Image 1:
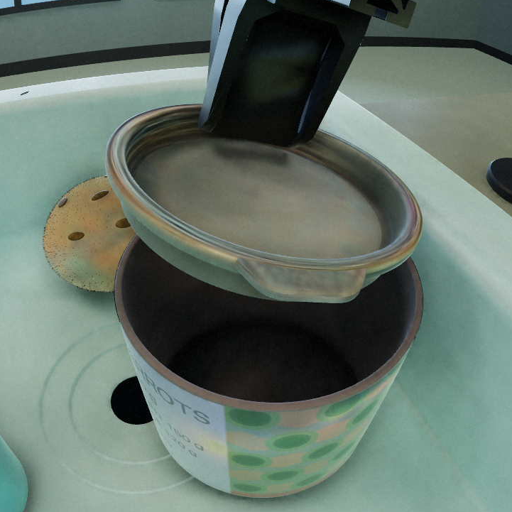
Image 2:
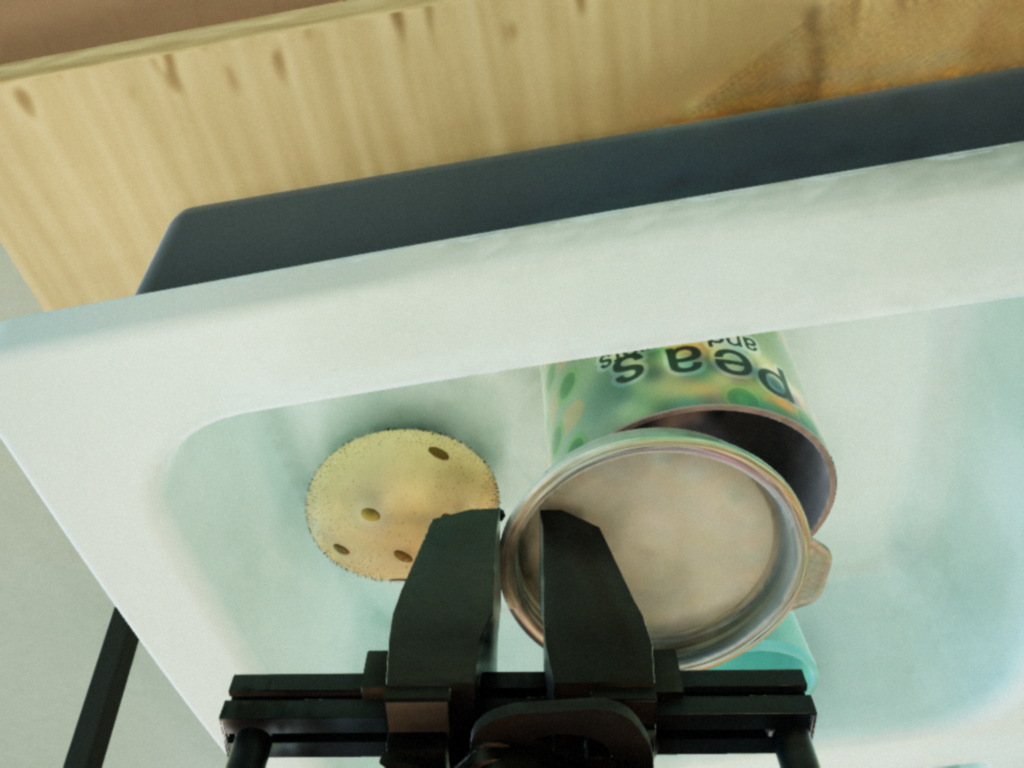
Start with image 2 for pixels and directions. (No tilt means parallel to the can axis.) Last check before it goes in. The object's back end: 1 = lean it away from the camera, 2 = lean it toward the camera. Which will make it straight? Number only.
1
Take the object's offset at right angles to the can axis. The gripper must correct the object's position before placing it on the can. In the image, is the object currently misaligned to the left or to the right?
To the left
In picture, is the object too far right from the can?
No
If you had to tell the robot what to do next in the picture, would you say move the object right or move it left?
I'd say move it right.
